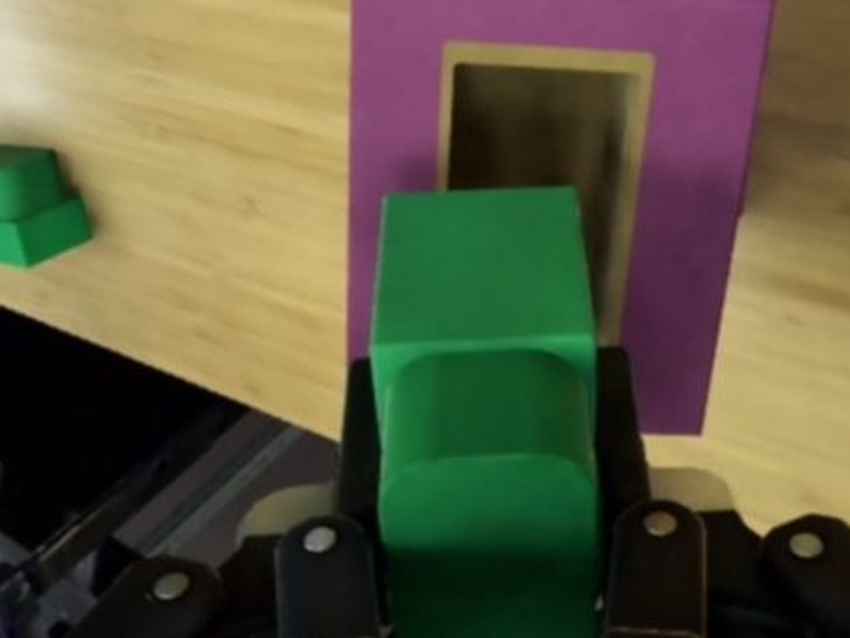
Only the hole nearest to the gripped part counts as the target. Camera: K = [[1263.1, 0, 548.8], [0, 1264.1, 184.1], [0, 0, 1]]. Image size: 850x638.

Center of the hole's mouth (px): (533, 232)
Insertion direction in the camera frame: [-0.05, -0.45, 0.89]
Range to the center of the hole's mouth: 22.9 cm
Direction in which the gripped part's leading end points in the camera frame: [-0.06, -0.55, 0.83]
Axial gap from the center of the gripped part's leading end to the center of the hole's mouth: 14.5 mm
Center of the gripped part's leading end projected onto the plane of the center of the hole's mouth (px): (486, 295)
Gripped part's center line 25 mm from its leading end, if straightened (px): (488, 427)
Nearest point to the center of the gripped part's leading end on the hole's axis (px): (537, 273)

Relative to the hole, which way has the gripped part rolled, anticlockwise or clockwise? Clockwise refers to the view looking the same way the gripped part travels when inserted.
Anticlockwise

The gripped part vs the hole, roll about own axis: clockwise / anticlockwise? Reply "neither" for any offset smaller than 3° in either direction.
Anticlockwise

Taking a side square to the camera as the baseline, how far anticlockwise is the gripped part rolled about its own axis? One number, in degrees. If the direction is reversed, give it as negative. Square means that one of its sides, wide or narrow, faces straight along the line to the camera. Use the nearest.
1

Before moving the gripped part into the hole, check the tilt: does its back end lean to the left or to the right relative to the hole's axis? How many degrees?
0°

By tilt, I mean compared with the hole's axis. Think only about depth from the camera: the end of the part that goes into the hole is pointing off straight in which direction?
Toward the camera

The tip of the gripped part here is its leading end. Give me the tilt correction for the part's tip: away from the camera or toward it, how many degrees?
Away from the camera, 6°

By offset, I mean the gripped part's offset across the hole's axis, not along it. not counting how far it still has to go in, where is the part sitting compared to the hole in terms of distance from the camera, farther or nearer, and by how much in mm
farther, 12.8 mm

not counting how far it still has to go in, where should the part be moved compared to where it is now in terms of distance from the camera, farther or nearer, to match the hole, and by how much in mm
nearer, 12.8 mm
